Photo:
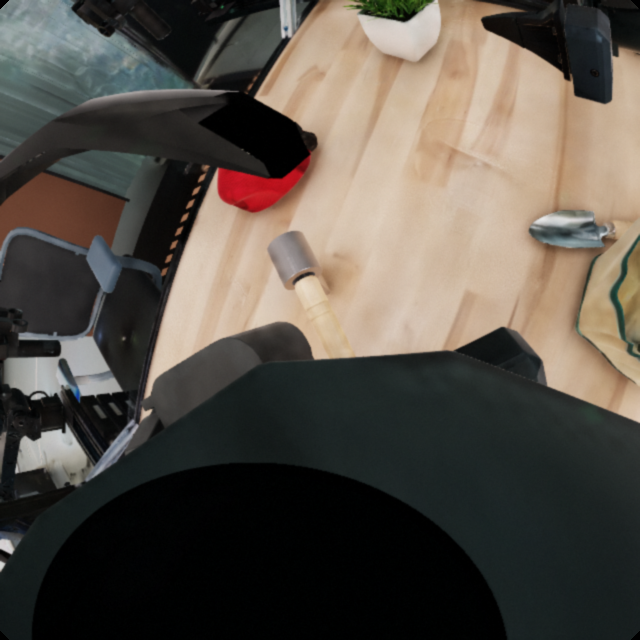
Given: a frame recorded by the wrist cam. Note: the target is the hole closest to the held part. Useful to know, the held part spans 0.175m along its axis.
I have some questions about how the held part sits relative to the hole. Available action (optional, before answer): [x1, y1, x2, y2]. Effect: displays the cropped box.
[240, 250, 370, 380]
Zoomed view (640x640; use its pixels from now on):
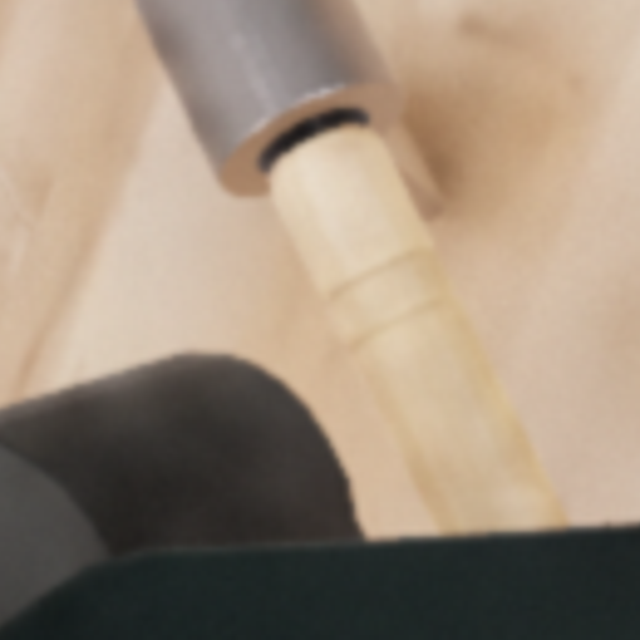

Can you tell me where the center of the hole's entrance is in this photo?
(313, 142)

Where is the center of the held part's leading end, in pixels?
(313, 143)

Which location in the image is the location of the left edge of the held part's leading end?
(265, 167)

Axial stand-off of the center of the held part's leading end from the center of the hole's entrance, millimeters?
5 mm

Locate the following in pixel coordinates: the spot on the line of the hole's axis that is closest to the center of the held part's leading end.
(328, 172)

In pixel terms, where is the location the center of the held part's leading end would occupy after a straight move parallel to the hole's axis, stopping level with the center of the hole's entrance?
(298, 111)

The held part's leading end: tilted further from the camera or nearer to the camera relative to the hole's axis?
Nearer

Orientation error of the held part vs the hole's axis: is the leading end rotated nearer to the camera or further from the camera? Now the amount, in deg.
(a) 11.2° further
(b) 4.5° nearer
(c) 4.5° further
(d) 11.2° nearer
d

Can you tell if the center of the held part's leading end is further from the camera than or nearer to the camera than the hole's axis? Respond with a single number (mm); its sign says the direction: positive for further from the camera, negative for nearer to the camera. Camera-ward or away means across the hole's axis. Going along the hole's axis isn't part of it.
-13

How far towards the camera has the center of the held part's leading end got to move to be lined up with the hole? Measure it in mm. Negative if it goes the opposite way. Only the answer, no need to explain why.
-13
